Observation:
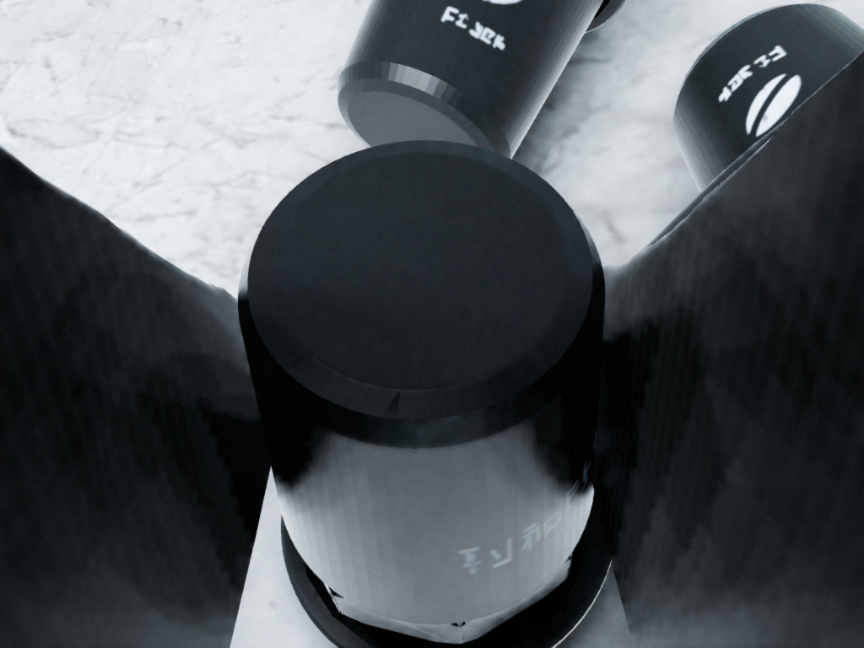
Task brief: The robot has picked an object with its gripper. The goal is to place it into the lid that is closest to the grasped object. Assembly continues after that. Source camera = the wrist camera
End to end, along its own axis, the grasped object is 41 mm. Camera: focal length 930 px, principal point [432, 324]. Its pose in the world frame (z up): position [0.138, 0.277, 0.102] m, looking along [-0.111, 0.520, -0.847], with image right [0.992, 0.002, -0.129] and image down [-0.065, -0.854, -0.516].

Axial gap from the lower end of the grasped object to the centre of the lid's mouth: 3.2 mm
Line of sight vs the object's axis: 23°
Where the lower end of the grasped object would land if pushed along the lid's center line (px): [441, 506]
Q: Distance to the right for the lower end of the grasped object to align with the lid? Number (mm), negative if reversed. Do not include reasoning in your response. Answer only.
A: 0.4
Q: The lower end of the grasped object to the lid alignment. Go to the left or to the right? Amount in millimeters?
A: Right, 0.4 mm
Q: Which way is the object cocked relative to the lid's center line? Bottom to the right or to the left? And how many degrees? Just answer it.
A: Left, 6°
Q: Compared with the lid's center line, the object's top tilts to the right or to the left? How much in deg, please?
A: Right, 6°
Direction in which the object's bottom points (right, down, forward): [0.04, 0.55, 0.84]
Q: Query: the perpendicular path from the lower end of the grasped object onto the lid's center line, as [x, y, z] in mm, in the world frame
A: [0.4, 0.2, 0.0]
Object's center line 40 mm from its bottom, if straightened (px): [365, 285]
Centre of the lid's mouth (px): [445, 505]
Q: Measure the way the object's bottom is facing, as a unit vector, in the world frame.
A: [-0.09, -0.03, -1.00]
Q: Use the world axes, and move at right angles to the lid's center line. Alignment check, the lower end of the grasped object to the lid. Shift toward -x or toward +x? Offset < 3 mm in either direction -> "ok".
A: ok
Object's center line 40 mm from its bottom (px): [419, 268]
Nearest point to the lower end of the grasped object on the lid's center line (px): [441, 494]
